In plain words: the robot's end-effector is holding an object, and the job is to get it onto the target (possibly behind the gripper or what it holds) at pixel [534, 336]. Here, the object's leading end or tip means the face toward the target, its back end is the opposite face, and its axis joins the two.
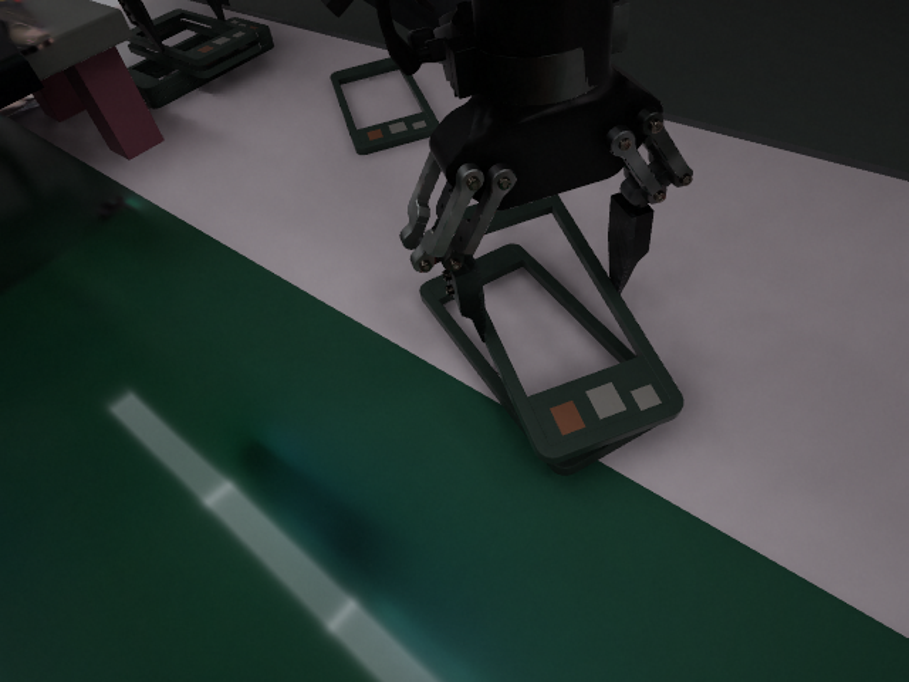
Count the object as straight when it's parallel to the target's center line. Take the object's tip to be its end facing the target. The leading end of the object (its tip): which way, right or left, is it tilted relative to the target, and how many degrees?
Left, 3.9°
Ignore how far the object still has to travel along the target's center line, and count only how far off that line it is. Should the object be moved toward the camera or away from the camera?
away from the camera
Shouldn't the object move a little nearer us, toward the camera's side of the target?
No
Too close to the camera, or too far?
Too close.
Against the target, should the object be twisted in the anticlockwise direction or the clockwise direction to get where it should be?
anticlockwise
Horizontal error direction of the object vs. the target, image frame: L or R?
R
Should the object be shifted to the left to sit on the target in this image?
Yes
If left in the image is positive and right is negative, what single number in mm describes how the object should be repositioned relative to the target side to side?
+7 mm
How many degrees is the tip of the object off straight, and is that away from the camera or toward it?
11.0°, away from the camera
